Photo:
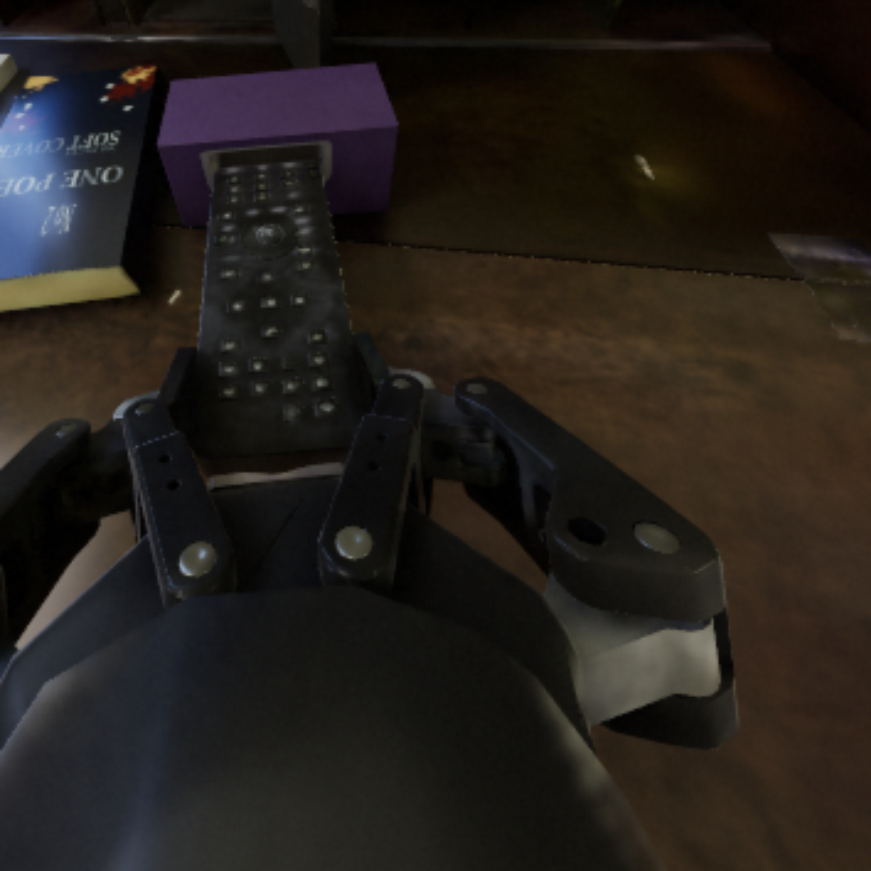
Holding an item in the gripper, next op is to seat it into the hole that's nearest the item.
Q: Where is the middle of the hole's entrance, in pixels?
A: (267, 167)
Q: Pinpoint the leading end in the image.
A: (268, 177)
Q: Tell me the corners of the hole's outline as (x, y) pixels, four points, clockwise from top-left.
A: (207, 153), (323, 143), (323, 180), (216, 189)
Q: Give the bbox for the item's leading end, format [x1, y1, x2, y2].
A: [216, 158, 316, 196]
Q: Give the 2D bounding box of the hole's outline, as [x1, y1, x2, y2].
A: [207, 143, 323, 189]
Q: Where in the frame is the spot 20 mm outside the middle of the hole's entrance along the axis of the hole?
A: (268, 194)
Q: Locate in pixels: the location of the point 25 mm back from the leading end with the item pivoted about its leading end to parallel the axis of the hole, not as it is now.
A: (269, 213)
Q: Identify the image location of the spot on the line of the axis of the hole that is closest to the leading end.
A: (268, 174)
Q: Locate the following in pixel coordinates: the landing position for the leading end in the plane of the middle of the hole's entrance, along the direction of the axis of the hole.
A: (267, 170)
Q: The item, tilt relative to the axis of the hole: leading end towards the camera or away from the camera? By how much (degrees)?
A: 4° away
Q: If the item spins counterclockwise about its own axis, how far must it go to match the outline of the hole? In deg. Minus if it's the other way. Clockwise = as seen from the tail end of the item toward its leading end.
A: 1
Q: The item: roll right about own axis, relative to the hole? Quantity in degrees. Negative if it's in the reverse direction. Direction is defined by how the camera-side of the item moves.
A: 1
